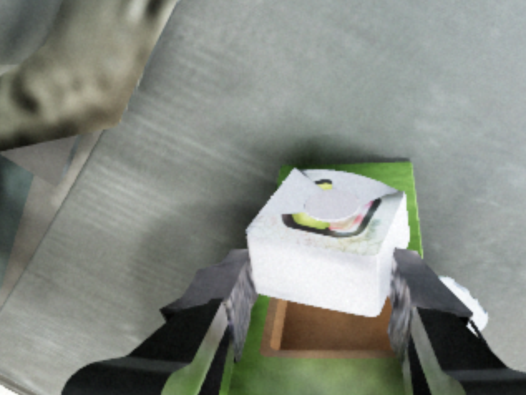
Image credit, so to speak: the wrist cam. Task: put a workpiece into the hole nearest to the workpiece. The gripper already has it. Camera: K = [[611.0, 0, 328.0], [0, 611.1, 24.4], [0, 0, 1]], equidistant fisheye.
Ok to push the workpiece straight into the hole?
Not yet. Turn the workpiece 16.3° counterclockwise, as seen from its back end. Then push it straight in.

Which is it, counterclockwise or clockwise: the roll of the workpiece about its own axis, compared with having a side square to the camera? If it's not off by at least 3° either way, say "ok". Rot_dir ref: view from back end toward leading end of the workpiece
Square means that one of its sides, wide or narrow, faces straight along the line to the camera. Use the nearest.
Clockwise

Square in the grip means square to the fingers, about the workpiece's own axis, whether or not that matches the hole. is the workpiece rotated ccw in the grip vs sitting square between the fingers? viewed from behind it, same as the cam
no

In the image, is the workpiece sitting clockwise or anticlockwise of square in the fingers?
clockwise
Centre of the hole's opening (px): [338, 304]
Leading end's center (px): [336, 264]
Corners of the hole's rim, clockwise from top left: [285, 263], [397, 262], [402, 349], [269, 349]
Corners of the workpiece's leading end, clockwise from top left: [303, 219], [411, 235], [378, 319], [253, 293]
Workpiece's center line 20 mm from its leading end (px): [332, 211]
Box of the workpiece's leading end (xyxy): [253, 219, 411, 319]
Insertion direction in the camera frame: [0.06, 0.95, 0.31]
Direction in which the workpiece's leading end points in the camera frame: [0.06, 0.95, 0.30]
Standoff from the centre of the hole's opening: 16.7 mm
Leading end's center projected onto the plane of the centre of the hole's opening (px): [339, 303]
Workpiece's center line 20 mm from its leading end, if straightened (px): [332, 211]
